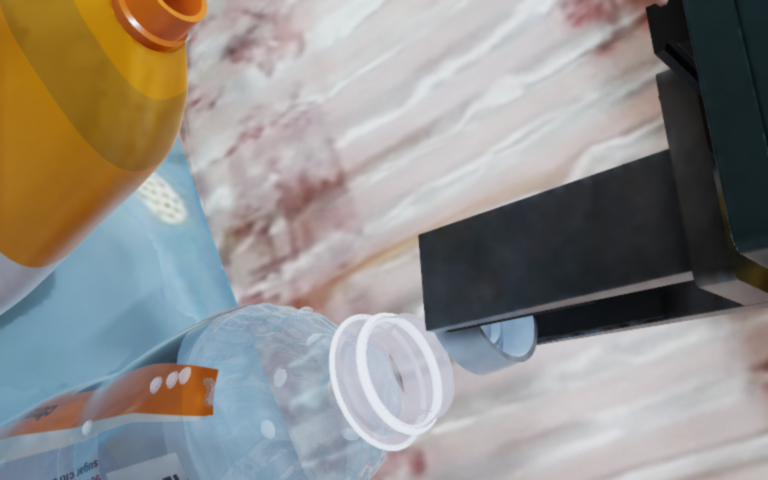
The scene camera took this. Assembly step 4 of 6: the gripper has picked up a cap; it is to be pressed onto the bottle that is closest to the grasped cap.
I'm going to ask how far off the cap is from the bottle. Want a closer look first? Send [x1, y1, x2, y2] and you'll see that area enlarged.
[240, 120, 540, 420]
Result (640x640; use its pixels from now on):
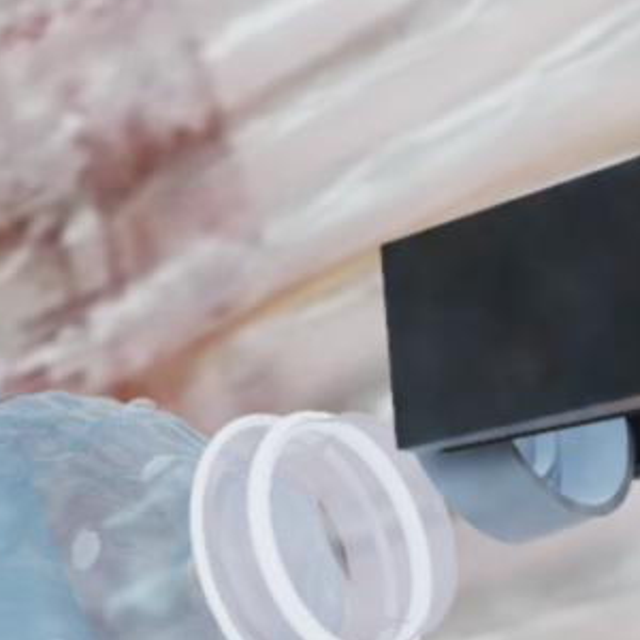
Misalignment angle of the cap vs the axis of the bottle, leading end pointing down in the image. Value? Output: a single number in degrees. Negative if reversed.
0
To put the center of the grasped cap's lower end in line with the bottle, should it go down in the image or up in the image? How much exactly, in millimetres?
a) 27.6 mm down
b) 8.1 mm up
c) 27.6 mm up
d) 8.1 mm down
d
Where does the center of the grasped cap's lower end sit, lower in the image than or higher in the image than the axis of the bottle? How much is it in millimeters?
higher, 8.1 mm
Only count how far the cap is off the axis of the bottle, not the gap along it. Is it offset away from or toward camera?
Away
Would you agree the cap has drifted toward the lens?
No
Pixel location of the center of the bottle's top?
(384, 521)
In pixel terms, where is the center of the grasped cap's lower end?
(474, 414)
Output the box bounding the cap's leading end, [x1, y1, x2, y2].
[385, 288, 555, 547]
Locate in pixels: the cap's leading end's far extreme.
(536, 391)
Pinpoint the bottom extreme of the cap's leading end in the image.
(529, 543)
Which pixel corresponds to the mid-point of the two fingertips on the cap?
(511, 370)
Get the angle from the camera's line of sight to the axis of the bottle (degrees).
55°
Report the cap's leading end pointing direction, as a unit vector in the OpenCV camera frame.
[-0.73, 0.40, 0.55]
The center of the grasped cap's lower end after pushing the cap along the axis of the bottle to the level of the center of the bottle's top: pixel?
(368, 460)
